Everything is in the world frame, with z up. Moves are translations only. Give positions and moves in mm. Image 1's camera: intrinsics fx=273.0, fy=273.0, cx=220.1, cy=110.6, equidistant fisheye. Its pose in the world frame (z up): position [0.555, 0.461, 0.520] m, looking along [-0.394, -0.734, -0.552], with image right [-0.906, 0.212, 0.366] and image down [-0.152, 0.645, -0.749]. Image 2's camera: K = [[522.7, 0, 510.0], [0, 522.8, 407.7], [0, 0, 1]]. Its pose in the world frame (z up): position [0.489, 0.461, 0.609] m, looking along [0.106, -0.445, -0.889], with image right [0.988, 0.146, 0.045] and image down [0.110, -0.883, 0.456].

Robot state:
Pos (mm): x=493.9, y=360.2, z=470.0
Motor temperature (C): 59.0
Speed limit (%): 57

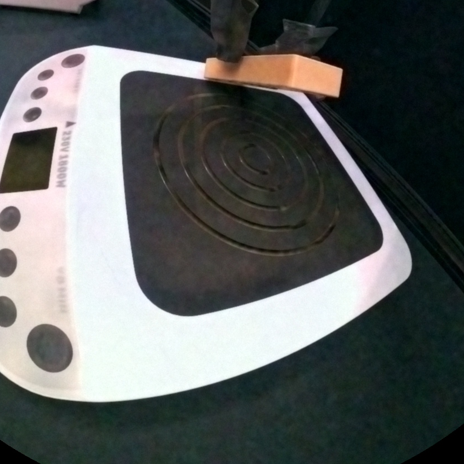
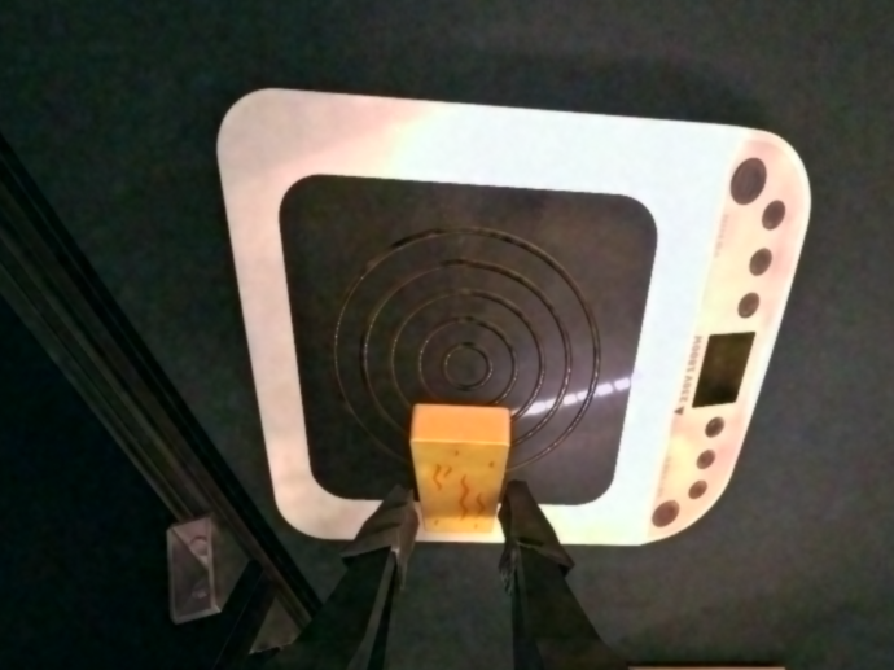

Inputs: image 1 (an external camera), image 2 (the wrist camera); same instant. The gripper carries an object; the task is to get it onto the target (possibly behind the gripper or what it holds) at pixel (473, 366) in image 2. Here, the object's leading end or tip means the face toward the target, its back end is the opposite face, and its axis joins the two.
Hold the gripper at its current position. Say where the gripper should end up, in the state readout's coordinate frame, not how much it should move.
x=493.9, y=360.2, z=470.0
